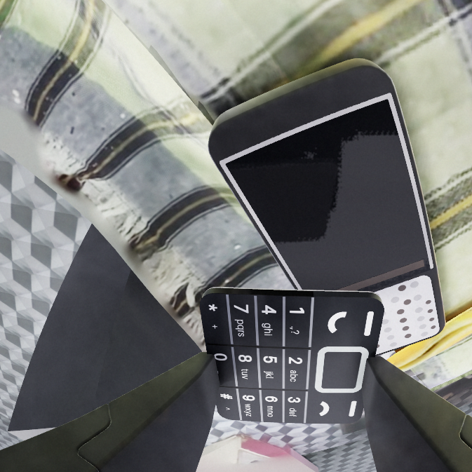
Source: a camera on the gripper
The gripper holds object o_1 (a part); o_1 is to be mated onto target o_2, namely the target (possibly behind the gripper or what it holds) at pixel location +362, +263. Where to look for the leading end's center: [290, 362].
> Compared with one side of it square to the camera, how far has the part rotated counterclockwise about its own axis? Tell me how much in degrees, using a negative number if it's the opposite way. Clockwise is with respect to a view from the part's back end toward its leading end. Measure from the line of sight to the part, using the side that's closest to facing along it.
1
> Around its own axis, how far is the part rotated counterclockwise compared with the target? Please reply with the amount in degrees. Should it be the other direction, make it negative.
-25
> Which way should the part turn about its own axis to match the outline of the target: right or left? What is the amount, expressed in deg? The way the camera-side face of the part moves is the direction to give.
left, 25°
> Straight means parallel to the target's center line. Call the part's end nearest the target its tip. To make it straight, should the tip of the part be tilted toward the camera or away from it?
The tip should be tilted 15° toward the camera.
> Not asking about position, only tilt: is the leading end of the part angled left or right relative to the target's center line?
right
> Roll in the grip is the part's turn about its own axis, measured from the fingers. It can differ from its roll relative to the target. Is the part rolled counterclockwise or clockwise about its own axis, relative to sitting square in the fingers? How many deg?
clockwise, 1°
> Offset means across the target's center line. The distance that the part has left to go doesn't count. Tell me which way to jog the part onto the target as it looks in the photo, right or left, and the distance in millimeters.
Right, 26 millimeters
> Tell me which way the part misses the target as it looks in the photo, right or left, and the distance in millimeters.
Left, 26 millimeters
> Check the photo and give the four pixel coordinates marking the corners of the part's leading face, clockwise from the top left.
[200, 285], [384, 291], [358, 416], [220, 412]
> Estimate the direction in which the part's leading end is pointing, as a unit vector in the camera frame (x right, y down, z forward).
[0.02, -0.47, 0.88]
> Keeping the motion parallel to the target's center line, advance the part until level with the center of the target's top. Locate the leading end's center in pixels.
[283, 271]
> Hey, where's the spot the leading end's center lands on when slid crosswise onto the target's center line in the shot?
[387, 351]
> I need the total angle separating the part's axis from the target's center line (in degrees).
15°
